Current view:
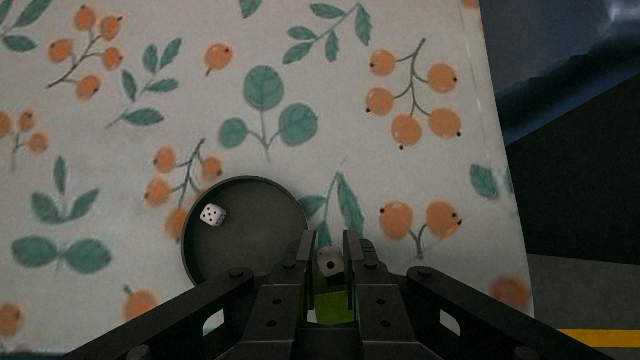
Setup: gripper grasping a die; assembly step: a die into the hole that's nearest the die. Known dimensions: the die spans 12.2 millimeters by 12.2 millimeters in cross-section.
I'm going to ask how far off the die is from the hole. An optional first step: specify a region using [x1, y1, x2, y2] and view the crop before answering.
[300, 210, 400, 310]
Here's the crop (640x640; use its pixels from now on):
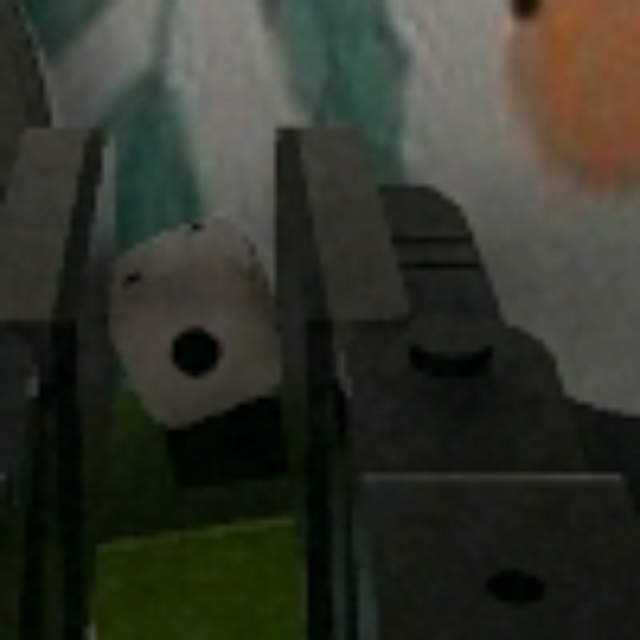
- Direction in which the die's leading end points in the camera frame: [0.41, 0.90, 0.13]
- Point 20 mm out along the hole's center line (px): x=210, y=197
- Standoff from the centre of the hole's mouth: 3.8 mm
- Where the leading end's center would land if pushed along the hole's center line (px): x=234, y=430
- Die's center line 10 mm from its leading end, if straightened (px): x=207, y=266

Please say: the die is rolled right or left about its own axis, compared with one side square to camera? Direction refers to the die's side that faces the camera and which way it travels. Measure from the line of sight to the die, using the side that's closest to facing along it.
Left

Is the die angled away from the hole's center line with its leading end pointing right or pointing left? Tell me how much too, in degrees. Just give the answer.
Right, 15 degrees

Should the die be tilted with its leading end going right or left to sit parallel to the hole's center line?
Left
